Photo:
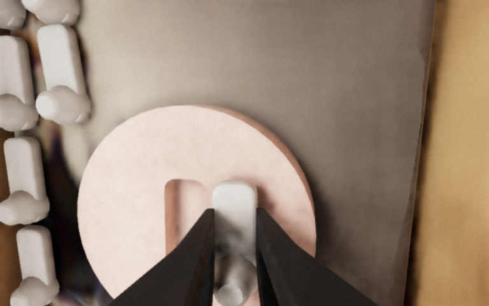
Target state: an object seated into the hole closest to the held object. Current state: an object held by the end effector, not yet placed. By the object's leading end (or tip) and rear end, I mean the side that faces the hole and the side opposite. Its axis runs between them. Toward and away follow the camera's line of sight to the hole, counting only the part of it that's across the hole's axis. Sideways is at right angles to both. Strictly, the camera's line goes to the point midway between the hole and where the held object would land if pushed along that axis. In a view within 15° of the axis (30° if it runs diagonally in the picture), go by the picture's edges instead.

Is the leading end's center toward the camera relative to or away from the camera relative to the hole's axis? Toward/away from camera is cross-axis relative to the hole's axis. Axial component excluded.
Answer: toward
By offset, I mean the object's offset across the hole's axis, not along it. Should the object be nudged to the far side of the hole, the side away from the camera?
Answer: Yes
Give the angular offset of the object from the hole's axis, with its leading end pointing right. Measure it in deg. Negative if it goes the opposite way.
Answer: -5
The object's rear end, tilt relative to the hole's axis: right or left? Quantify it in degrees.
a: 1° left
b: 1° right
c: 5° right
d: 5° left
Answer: c
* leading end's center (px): (236, 234)
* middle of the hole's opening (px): (186, 233)
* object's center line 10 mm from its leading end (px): (233, 246)
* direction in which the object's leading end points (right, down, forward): [0.11, -0.18, 0.98]
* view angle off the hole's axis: 33°
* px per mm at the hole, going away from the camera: 2.0
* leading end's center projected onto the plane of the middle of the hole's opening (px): (239, 228)
